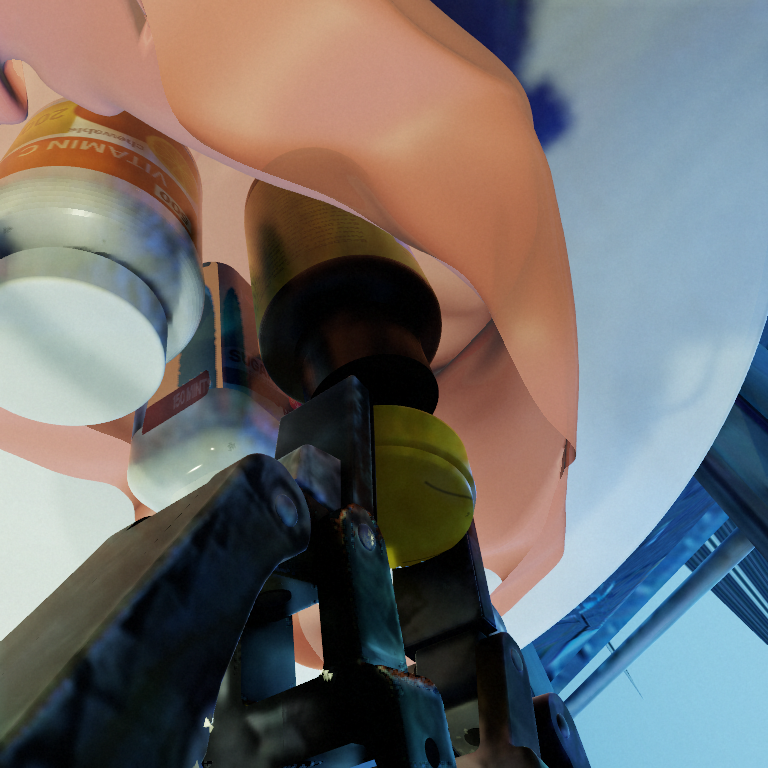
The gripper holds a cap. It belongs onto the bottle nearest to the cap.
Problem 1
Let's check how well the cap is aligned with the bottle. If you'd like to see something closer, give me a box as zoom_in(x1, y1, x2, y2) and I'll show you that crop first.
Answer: zoom_in(250, 300, 520, 570)
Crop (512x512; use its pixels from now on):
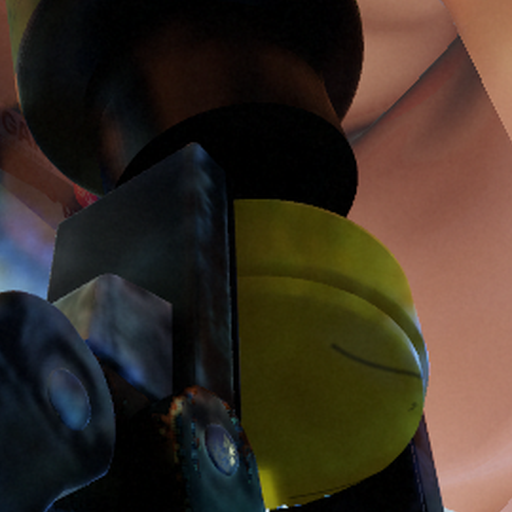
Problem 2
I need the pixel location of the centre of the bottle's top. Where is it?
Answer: [236, 202]
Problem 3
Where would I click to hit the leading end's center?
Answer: [253, 320]
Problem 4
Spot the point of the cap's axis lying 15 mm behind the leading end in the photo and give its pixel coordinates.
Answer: [257, 416]
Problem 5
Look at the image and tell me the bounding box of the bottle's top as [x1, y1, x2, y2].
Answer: [110, 101, 357, 290]
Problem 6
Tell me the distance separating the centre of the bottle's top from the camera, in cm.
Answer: 13.5 cm
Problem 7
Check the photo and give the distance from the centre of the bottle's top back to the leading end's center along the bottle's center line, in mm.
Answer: 9 mm
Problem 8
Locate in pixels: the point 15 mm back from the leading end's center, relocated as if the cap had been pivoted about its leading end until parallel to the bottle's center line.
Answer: [283, 418]
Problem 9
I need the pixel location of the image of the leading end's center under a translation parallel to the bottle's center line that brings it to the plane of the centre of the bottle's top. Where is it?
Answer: [238, 268]
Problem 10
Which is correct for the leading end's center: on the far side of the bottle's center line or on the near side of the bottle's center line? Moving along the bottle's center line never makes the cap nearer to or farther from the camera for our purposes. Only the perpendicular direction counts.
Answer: far side
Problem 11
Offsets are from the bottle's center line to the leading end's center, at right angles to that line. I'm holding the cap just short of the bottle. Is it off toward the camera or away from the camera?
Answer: It's off away from the camera.
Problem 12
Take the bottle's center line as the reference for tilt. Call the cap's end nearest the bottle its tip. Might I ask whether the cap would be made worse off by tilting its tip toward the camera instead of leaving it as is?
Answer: No
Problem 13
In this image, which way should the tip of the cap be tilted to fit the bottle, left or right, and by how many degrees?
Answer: Left, 11 degrees
